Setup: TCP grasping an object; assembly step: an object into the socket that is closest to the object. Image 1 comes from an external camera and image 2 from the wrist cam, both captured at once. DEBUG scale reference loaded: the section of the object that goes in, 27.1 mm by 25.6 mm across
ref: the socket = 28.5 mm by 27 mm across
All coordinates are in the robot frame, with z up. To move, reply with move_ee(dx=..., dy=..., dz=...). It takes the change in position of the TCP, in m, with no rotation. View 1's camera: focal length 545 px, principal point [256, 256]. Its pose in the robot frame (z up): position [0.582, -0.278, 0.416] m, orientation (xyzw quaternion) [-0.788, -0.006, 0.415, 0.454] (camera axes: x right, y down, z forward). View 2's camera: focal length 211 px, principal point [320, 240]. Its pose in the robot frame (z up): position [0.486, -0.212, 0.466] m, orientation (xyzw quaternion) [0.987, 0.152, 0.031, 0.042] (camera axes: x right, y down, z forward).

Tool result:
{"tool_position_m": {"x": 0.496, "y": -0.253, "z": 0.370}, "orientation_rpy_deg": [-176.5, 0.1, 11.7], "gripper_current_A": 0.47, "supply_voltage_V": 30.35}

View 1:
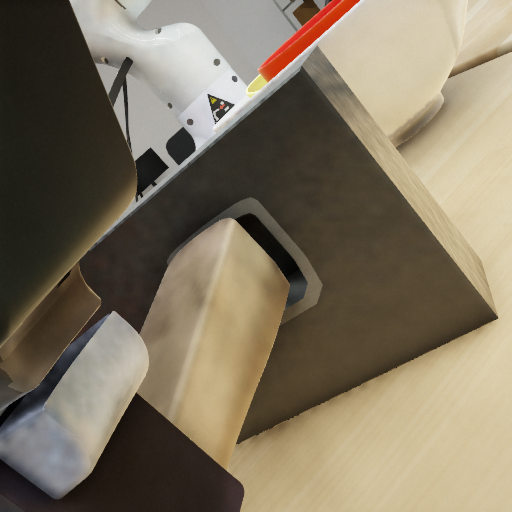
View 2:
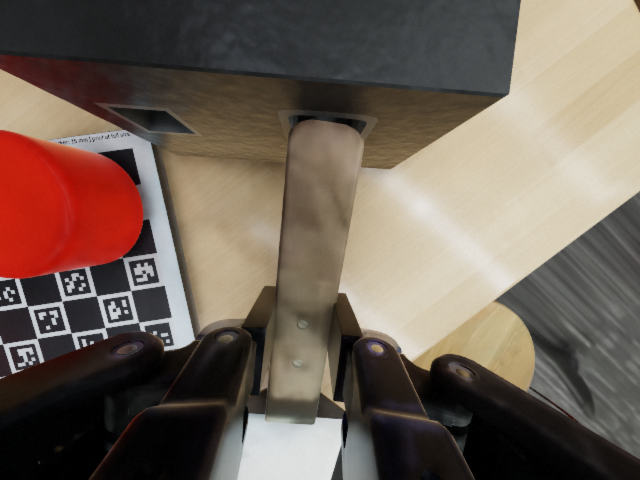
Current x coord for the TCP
0.496 m
